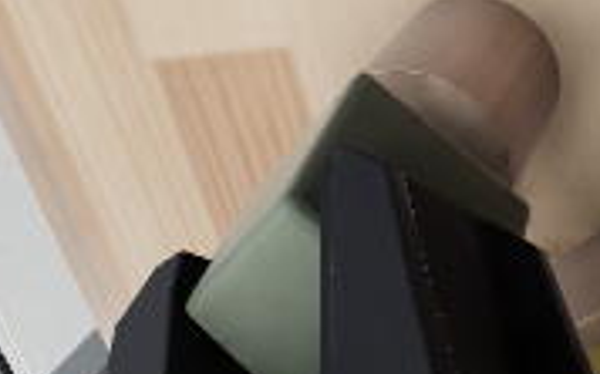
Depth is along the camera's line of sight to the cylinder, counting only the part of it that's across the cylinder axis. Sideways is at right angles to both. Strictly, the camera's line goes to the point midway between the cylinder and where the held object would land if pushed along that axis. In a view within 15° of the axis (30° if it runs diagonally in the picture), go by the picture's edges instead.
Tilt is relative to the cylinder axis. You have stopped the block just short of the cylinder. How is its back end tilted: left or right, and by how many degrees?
Right, 8°
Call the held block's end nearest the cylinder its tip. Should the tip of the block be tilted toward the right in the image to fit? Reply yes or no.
yes
